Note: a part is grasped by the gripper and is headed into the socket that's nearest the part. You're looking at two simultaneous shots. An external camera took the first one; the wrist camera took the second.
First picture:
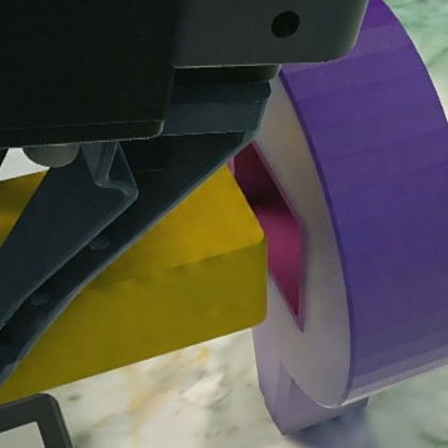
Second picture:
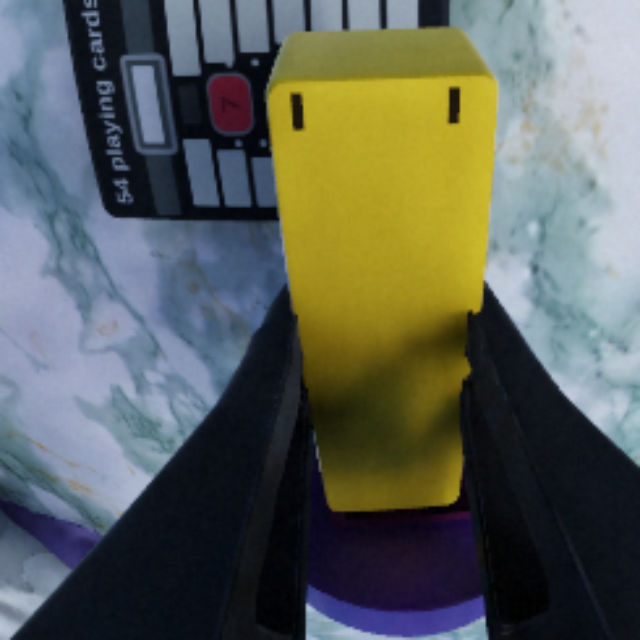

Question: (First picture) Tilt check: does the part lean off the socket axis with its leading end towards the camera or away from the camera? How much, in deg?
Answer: away, 1°
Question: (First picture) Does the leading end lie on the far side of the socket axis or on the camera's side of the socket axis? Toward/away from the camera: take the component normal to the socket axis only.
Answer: camera's side
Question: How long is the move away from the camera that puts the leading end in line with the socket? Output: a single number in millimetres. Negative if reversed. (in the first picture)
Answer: 5
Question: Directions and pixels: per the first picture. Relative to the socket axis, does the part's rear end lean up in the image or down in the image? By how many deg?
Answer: up, 1°
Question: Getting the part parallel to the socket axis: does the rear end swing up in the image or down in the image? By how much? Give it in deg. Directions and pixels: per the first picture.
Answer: down, 1°
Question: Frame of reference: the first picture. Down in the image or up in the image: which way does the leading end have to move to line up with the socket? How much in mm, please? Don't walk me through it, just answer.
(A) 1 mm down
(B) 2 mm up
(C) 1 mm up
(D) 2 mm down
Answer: C
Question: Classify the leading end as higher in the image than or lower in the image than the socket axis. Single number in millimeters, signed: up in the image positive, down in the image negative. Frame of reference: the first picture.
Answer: -1
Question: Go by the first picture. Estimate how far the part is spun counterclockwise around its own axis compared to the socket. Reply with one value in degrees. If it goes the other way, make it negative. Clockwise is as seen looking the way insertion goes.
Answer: 1
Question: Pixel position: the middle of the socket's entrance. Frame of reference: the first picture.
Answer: (265, 214)
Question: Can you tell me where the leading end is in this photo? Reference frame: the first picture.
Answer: (240, 227)
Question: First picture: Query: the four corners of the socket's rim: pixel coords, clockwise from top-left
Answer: (231, 107), (300, 227), (298, 319), (236, 204)
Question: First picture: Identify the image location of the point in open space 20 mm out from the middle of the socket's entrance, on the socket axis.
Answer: (159, 244)
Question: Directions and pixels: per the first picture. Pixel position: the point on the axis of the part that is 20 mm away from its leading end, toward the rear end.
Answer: (130, 256)
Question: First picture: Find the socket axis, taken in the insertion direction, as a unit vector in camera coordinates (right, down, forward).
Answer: [0.90, -0.31, 0.31]
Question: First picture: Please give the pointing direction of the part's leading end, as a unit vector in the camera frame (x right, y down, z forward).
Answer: [0.90, -0.29, 0.32]
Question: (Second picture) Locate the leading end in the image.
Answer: (390, 473)
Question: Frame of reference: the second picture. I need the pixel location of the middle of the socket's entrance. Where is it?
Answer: (405, 475)
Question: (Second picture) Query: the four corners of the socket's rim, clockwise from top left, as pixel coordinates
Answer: (340, 439), (463, 431), (478, 509), (340, 519)
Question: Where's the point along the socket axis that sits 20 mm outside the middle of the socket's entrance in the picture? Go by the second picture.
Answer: (405, 431)
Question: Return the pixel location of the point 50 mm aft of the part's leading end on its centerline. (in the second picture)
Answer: (385, 335)
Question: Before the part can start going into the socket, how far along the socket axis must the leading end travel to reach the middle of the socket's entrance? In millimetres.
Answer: 6 mm
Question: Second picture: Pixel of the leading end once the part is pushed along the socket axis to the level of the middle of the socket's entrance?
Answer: (390, 485)
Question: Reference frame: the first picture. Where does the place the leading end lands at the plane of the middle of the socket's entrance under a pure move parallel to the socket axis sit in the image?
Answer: (272, 217)
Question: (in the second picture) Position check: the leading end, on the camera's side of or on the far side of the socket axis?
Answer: camera's side
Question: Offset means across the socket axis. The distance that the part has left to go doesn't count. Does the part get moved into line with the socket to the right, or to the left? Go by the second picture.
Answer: right
